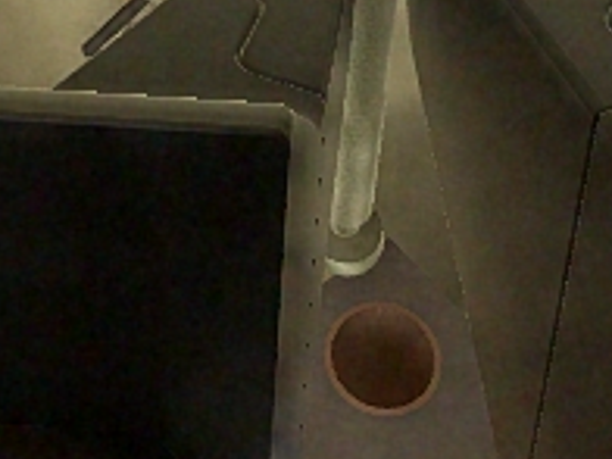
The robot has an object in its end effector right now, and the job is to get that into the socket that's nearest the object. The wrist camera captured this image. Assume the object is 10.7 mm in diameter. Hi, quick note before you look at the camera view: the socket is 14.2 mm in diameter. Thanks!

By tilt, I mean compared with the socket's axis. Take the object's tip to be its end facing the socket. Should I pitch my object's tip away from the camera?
No.
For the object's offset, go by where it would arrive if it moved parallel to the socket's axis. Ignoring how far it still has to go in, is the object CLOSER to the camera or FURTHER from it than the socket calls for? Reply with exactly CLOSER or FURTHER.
FURTHER
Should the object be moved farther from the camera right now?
No
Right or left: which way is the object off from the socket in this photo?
It's off to the left.
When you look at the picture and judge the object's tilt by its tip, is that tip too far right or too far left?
The tip is too far left.
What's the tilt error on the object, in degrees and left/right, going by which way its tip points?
5° left
